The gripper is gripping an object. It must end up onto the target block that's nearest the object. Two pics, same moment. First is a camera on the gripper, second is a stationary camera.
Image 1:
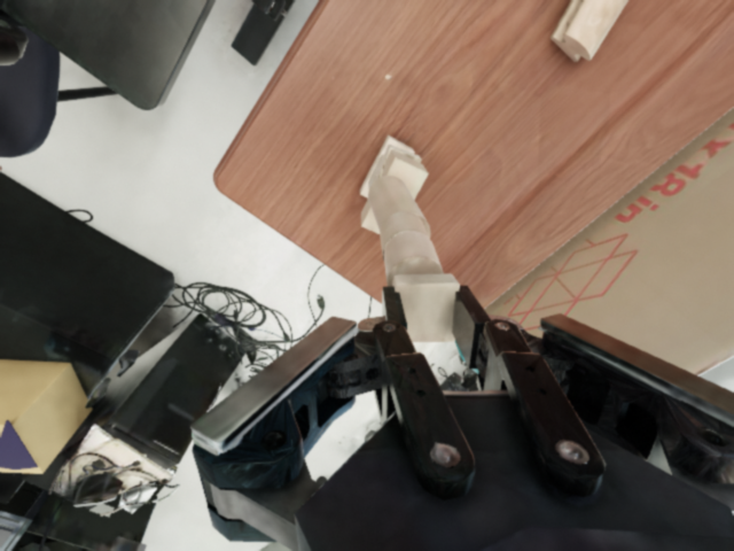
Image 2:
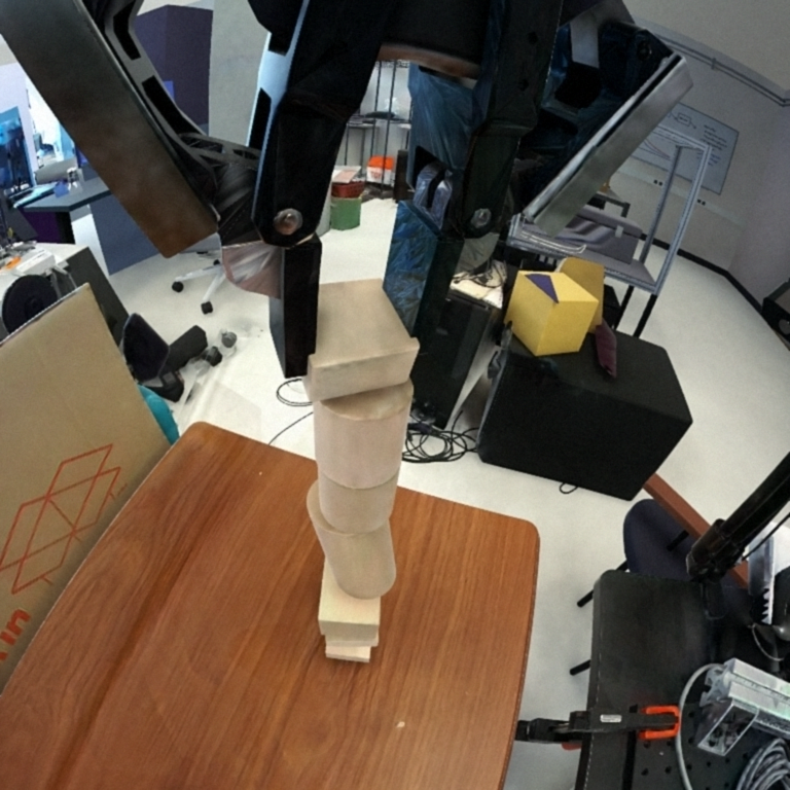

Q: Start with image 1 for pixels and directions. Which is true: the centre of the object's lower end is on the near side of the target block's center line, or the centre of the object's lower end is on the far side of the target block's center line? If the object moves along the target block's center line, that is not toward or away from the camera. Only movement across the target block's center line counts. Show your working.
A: Image 1: leading end at [421, 301], target block at [415, 281]
Image 2: leading end at [344, 353], target block at [363, 383]
Let g be the gap along the axis, d the offset away from image 1's camera, and s the offset to the right in image 1
s ≈ 0.1 mm
In image 1 it looks 10.4 mm out along the axis: 0.55 g + 0.84 d = 10.4
In image 2 it looks 8.1 mm out along the axis: 0.77 g + 0.49 d - 0.41 s = 8.1
Solving: g = 4.6 mm, d = 9.4 mm
=> far side
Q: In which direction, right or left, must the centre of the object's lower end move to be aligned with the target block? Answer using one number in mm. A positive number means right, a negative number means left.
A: -0.1
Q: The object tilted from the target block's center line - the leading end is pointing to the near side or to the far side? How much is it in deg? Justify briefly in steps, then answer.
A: Leading end at [421, 301]
10 mm back along its center line: [424, 310]
If it were straight, that would be at [424, 314]
The difference has a component of 3.5 px to the near side
At about 1.67 px/mm, that's 3.5 / 1.67 = 2.1 mm
Its tail end leans asin(2.1 / 10) = 12° that way, so its leading end points to the far side
=> far side, 12°
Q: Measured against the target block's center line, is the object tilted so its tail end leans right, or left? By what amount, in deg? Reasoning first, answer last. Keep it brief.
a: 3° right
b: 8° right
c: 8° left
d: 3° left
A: Leading end at [421, 301]
10 mm back along its center line: [424, 310]
If it were straight, that would be at [424, 314]
The difference has a component of 1.1 px right
At about 2.12 px/mm, that's 1.1 / 2.12 = 0.5 mm
Its tail end leans asin(0.5 / 10) = 3° that way, so its leading end points left
=> a
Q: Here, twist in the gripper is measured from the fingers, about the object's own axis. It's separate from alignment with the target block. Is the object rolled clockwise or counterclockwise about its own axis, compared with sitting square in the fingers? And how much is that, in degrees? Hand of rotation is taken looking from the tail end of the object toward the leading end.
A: counterclockwise, 1°
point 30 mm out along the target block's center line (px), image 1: [425, 319]
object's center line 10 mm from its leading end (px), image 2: [348, 328]
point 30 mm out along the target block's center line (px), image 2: [371, 286]
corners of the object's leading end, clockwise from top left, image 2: [283, 325], [373, 313], [410, 383], [309, 404]
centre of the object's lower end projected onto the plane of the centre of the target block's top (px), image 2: [343, 366]
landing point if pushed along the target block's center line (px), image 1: [419, 296]
